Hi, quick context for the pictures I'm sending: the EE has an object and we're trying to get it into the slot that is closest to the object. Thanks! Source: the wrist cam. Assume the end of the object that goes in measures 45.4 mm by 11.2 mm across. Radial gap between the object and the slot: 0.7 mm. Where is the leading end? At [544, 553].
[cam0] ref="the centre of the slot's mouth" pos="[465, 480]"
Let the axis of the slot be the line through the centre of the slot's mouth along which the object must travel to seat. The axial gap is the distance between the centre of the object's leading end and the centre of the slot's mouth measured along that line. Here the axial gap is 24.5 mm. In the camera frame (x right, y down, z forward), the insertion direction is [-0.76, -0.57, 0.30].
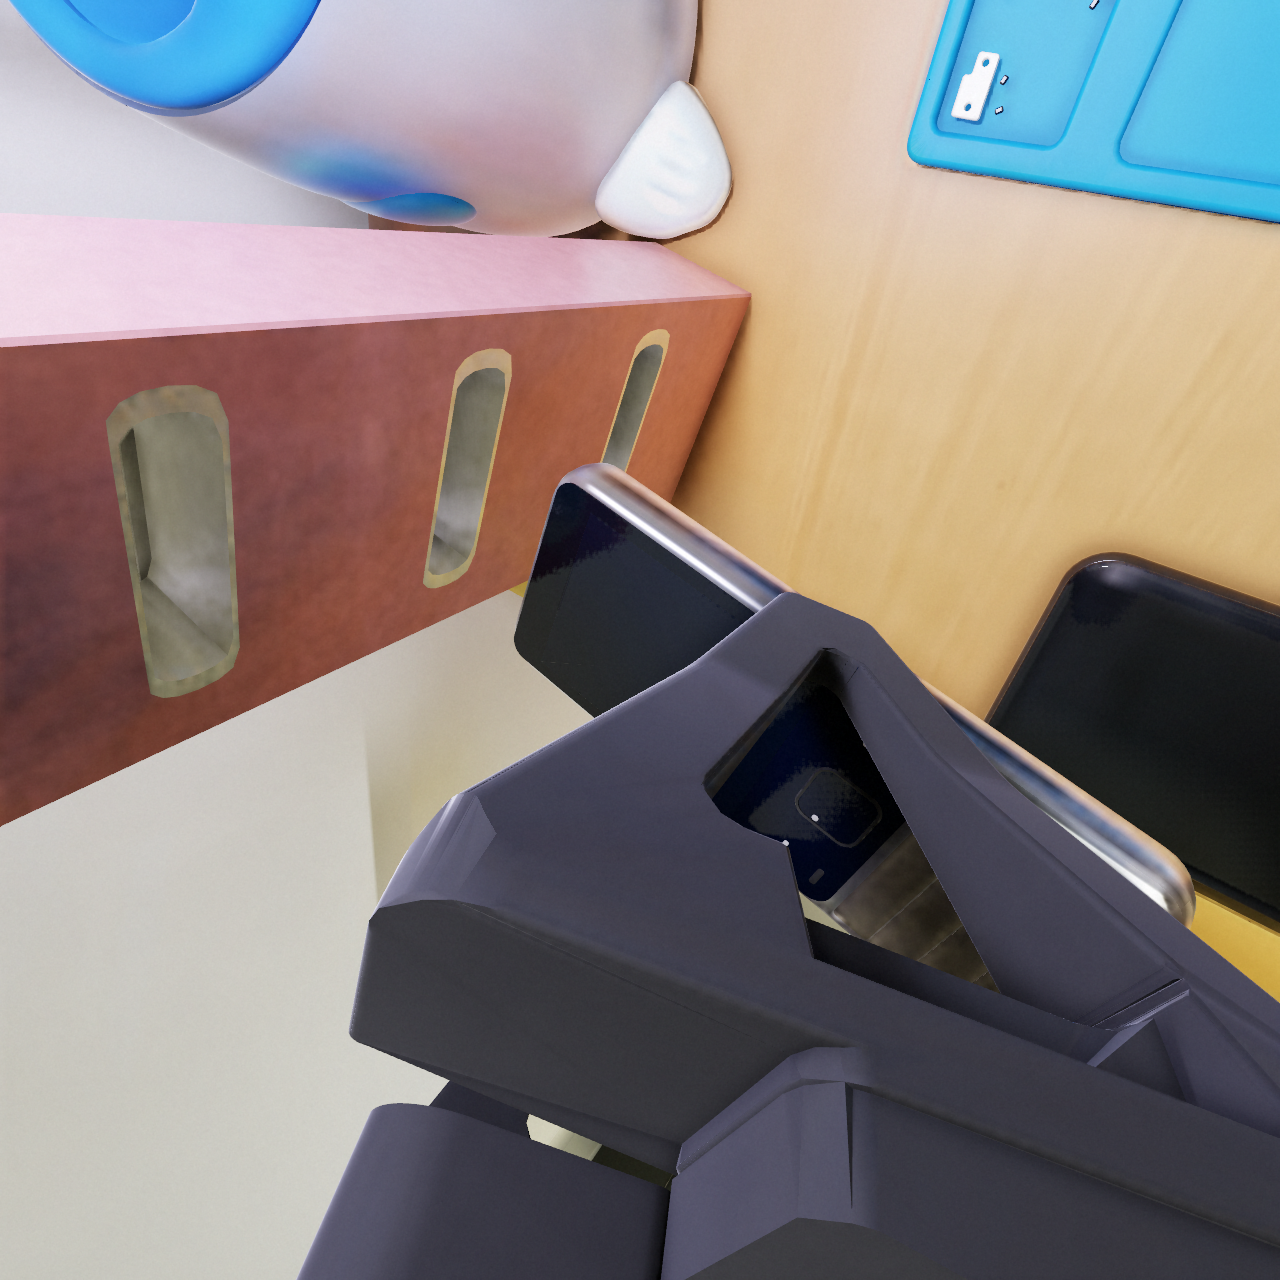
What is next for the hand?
Move the object 2.3 mm toward the top of the picture and 1.8 mm away from the viewer. Then guide it straight in.

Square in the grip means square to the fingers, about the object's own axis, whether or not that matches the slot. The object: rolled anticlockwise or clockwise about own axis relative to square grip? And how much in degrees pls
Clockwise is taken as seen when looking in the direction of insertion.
0°
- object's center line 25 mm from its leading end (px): [645, 630]
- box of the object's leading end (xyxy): [511, 463, 580, 628]
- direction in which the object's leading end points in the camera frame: [-0.76, -0.59, 0.29]
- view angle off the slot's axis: 55°
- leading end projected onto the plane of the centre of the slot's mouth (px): [454, 486]
